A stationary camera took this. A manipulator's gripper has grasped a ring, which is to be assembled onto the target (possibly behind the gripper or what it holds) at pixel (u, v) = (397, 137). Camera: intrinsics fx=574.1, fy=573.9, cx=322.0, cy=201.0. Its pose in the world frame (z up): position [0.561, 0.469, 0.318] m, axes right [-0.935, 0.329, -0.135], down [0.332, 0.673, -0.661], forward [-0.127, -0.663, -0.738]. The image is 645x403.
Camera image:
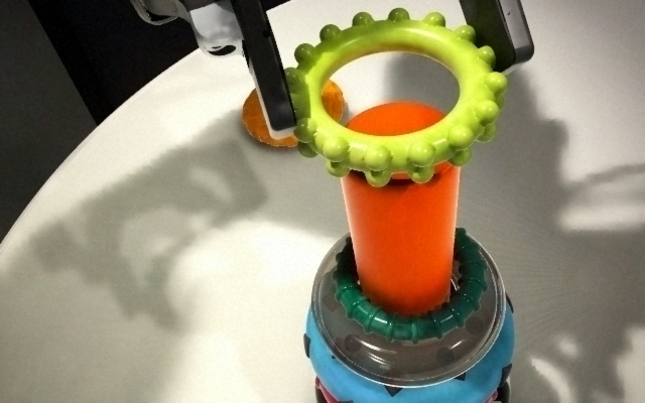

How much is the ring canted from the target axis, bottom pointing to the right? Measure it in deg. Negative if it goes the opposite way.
-1

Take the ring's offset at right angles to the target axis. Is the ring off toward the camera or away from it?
away

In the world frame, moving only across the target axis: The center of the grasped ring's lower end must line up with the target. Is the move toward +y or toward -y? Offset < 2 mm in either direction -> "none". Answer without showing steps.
+y

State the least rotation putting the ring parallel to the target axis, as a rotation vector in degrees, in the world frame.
[5, 0, 0]

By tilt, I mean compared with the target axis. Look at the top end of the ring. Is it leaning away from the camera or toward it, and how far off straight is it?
Toward the camera, 4 degrees

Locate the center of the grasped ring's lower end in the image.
[389, 108]

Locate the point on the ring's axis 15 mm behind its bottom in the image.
[388, 70]

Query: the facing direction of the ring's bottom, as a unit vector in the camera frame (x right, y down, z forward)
[0.11, 0.60, 0.79]

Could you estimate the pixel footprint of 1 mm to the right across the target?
3.2

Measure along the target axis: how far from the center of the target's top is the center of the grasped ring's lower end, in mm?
8 mm

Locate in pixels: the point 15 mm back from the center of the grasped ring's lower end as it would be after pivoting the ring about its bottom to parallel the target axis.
[387, 68]

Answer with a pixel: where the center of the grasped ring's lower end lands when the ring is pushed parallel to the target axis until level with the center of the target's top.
[391, 128]

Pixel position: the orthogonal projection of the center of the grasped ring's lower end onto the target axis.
[396, 116]
